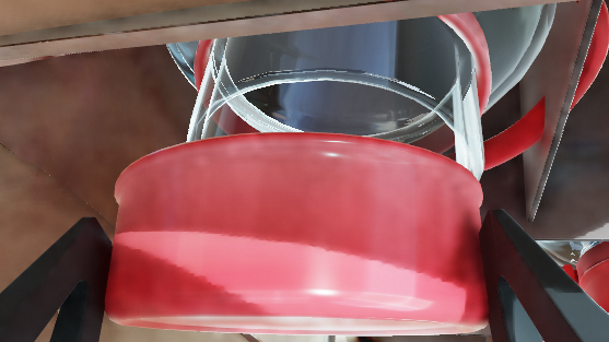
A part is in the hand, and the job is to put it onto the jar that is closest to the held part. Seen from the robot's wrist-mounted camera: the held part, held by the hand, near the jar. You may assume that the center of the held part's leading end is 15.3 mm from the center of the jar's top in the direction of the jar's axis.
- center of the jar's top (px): (328, 174)
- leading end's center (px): (296, 205)
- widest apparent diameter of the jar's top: 297 px
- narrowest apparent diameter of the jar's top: 160 px
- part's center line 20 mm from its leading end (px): (295, 269)
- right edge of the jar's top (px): (475, 191)
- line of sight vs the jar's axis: 58°
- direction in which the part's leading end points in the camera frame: [0.02, -0.93, 0.38]
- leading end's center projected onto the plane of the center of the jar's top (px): (302, 165)
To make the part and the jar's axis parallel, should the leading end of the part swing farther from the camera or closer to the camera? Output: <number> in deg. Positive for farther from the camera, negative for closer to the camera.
11
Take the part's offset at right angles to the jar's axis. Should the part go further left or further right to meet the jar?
right
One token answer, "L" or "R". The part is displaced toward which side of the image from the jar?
L
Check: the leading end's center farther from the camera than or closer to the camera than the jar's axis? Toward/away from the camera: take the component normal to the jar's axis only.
closer
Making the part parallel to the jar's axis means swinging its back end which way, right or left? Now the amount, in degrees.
6° left
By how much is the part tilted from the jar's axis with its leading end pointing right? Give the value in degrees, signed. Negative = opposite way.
-6
